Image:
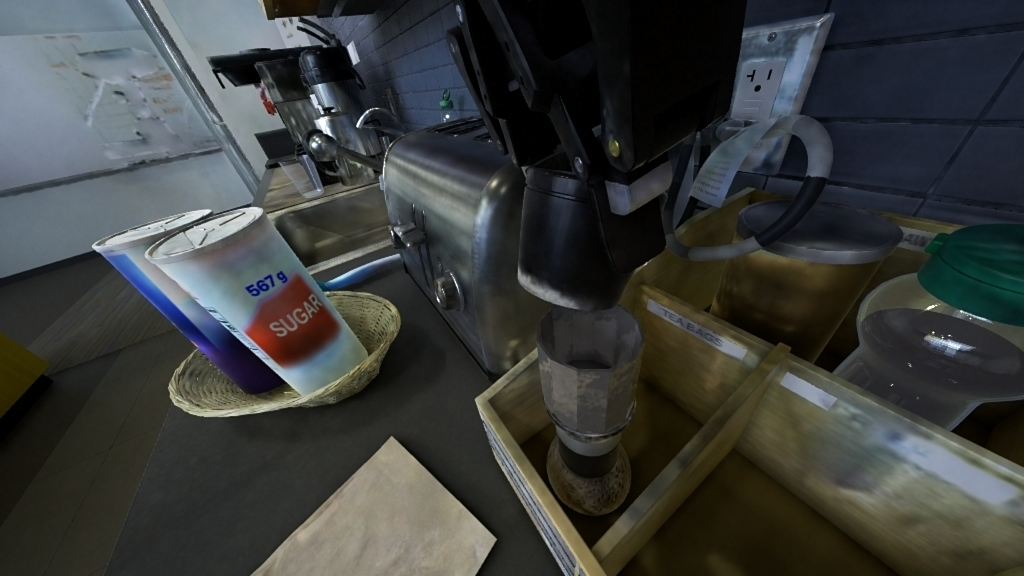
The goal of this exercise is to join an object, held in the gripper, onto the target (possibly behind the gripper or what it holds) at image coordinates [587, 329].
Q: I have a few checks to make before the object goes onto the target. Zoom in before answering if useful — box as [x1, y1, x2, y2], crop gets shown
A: [450, 190, 710, 450]
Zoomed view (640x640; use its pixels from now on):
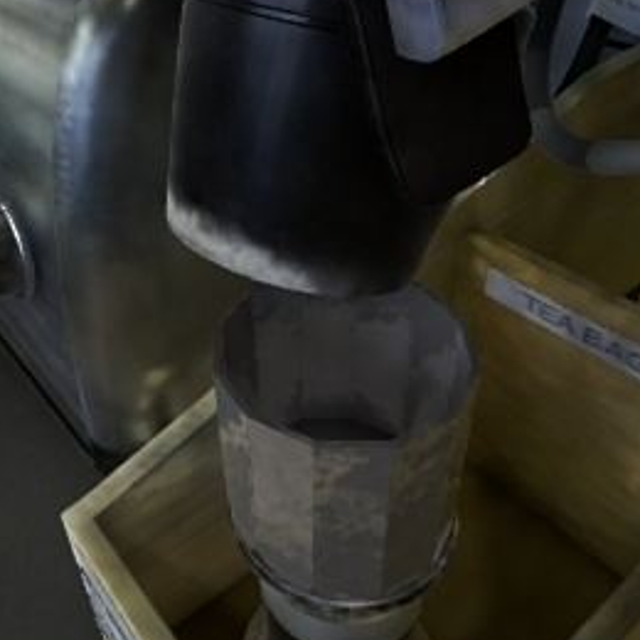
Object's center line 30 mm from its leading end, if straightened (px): [283, 105]
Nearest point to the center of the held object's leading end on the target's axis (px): [340, 293]
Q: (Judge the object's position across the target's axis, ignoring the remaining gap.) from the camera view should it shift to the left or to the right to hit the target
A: to the right
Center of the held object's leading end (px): [288, 240]
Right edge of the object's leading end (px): [413, 271]
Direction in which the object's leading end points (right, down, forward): [-0.18, 0.91, 0.38]
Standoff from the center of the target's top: 12.5 mm
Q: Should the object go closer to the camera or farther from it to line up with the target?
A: Closer
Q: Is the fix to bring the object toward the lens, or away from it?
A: Toward the lens, 16.3 mm.
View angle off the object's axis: 70°
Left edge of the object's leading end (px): [167, 211]
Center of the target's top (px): [339, 343]
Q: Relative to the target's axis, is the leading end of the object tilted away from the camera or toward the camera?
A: Toward
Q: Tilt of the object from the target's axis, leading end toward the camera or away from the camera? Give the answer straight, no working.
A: Toward
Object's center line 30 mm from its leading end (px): [329, 94]
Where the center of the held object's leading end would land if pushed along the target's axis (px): [289, 288]
